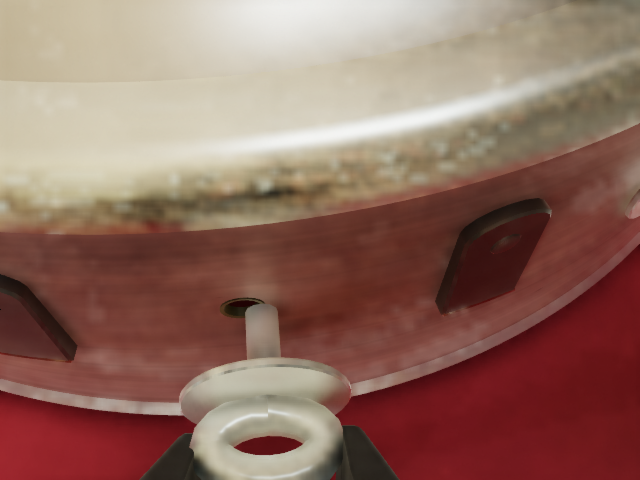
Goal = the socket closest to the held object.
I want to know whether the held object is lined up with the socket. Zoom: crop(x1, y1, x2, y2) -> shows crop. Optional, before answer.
crop(130, 220, 390, 480)
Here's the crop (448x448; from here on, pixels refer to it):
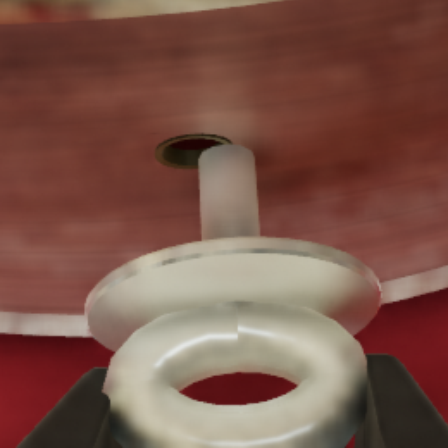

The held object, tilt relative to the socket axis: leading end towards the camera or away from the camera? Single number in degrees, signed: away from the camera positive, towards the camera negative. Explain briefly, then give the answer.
If it were straight, the held object would be seen about 66° from end-on
It's seen about 60° from end-on
Its rear end leans 66 - 60 = 6° towards the camera, so its leading end points away from the camera
So: +6

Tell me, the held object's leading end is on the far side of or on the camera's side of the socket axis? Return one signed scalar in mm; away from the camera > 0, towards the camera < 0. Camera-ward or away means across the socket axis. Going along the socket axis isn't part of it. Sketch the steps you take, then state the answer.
Leading end at (226, 158), socket at (194, 153)
Gap along the axis ≈ 0.6 mm
Pushed straight in, it lands at (226, 152)
Its miss has a component of 1.4 px away from the camera
Scale that way ≈ 4.07 px/mm
Offset = 1.4 / 4.07 = 0.3 mm
So: +0.3

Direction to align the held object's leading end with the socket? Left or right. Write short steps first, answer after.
Leading end at (226, 158), socket at (194, 153)
Gap along the axis ≈ 0.6 mm
Pushed straight in, it lands at (226, 152)
Its miss has a component of 31.6 px right
Scale that way ≈ 10.06 px/mm
Offset = 31.6 / 10.06 = 3.1 mm
So: Left

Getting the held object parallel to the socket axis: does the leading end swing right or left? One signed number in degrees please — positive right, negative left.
-1

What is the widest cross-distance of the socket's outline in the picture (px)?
62 px

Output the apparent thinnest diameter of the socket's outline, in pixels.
25 px

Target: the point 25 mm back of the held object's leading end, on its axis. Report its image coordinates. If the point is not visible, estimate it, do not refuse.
(239, 406)

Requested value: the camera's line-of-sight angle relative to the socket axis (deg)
66 degrees

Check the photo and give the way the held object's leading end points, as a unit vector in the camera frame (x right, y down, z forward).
[-0.10, -0.81, 0.58]

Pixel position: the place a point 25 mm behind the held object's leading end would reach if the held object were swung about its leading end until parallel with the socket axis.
(245, 414)
